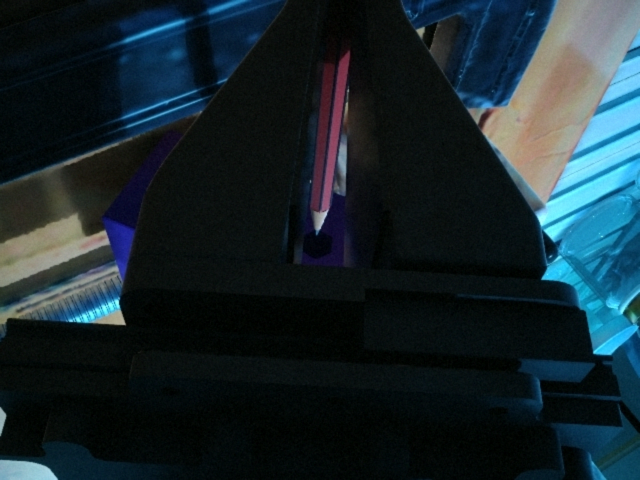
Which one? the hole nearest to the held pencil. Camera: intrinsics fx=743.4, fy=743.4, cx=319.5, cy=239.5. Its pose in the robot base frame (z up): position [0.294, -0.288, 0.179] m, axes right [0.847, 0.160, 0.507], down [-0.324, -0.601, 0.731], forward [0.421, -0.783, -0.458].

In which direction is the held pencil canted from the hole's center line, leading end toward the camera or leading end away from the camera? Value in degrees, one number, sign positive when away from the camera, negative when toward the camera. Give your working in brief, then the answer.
If it were straight, the held pencil would be seen about 34° from end-on
It's seen about 28° from end-on
Its tail end leans 34 - 28 = 6° toward the camera, so its leading end points away from the camera
=> 6
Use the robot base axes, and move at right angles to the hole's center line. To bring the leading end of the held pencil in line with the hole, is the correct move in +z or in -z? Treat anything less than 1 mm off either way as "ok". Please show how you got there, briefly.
Move right ≈ 0.4 mm, along [0.82, 0.10, 0.57]
Move away from the camera ≈ 0.8 mm, along [0.56, 0.07, -0.82]
z: 0.4 × 0.57 + 0.8 × -0.82 = -0.4 mm
=> ok
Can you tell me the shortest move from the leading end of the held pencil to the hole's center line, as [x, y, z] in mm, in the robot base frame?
[0.8, 0.1, -0.4]
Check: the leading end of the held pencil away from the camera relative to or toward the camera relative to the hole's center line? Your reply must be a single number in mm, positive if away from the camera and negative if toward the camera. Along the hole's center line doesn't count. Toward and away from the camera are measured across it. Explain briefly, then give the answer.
Leading end at (316, 234), hole at (316, 244)
Gap along the axis ≈ 6.6 mm
Pushed straight in, it lands at (315, 246)
Its miss has a component of 2.0 px toward the camera
Scale that way ≈ 2.56 px/mm
Offset = 2.0 / 2.56 = 0.8 mm
=> -0.8
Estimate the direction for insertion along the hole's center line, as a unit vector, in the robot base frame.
[0.12, -0.99, 0.00]
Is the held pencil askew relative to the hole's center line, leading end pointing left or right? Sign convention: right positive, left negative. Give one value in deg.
-1
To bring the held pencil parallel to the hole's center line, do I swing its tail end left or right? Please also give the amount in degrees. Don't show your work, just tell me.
Left, 1 deg
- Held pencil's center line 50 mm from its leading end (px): (326, 145)
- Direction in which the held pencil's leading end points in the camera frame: [-0.06, 0.45, 0.89]
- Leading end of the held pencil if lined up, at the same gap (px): (318, 232)
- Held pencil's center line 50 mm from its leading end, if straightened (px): (325, 127)
